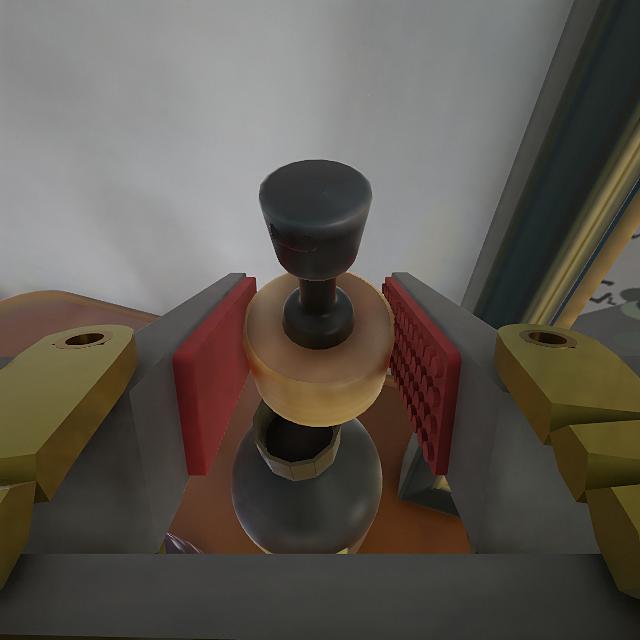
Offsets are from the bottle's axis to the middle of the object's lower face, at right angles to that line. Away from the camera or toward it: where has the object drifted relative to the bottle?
Away from it

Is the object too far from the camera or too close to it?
Too far from the camera, by 1.0 mm.

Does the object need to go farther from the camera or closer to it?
Closer to the camera, by 1.0 mm.

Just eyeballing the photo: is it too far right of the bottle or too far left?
It's too far right.
